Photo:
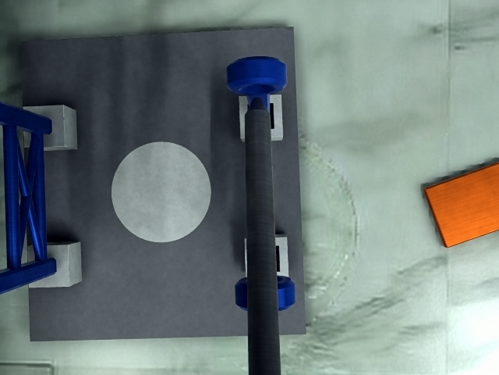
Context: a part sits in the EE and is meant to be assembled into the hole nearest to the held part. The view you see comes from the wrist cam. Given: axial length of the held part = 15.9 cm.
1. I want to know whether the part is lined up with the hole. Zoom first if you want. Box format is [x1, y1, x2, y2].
[190, 70, 300, 180]
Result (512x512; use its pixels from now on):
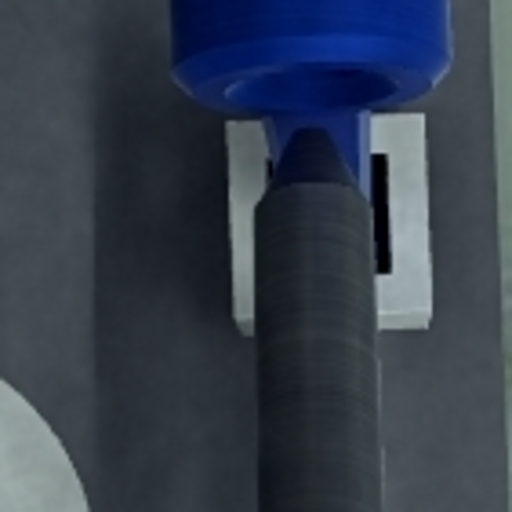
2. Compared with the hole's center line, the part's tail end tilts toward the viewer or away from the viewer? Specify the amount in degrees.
Toward, 23°
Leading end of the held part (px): (310, 136)
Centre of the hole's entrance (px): (312, 90)
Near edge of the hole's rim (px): (311, 70)
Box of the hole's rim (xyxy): [231, 70, 393, 108]
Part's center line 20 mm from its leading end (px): (315, 310)
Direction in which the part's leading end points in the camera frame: [-0.02, -0.92, 0.40]
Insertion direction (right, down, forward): [-0.04, -1.00, 0.02]
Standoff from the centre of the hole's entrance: 4.1 mm
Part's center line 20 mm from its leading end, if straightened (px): (318, 335)
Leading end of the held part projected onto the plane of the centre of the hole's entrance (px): (309, 96)
